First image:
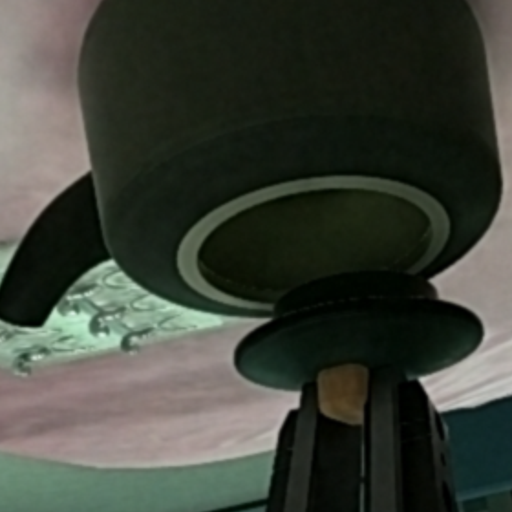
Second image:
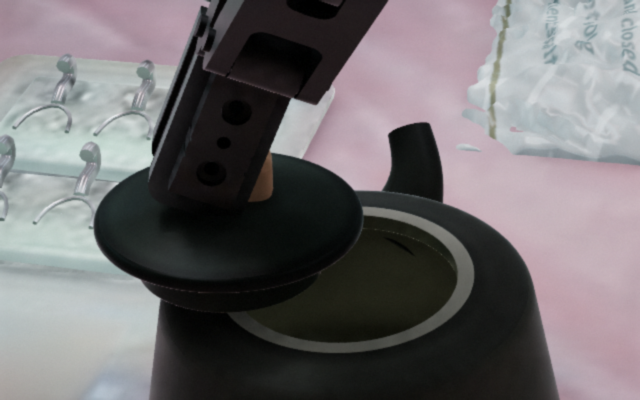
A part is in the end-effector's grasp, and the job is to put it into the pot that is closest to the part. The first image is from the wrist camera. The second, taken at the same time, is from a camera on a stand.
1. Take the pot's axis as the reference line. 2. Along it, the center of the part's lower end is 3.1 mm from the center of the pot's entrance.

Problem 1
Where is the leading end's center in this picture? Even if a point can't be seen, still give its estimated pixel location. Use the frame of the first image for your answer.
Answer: (356, 306)
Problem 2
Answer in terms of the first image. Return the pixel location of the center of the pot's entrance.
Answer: (319, 256)
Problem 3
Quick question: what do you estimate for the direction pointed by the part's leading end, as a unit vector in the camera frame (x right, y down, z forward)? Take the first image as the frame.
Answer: [-0.13, -0.86, 0.50]
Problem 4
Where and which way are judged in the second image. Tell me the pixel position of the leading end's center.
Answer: (230, 264)
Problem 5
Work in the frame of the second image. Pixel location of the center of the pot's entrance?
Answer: (345, 275)
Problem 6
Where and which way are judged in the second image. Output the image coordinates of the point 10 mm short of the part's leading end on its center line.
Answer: (228, 225)
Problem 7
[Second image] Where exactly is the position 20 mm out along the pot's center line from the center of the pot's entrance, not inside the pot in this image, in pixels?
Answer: (341, 201)
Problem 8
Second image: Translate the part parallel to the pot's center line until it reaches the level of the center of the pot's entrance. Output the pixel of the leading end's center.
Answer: (231, 275)
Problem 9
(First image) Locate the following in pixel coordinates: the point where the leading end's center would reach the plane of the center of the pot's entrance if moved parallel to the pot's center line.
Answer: (354, 295)
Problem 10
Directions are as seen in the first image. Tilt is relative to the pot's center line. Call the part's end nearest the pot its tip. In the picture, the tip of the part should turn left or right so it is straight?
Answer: left
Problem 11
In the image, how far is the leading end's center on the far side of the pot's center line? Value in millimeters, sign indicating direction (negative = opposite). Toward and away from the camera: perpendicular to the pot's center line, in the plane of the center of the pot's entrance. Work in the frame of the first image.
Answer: +25
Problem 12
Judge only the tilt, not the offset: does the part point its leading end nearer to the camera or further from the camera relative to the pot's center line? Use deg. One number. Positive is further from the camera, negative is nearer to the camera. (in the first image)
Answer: +0.5
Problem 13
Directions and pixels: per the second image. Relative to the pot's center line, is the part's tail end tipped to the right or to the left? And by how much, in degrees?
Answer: Right, 1.8°
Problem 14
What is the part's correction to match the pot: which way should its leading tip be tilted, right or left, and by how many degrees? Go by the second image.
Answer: Right, 1.8 degrees
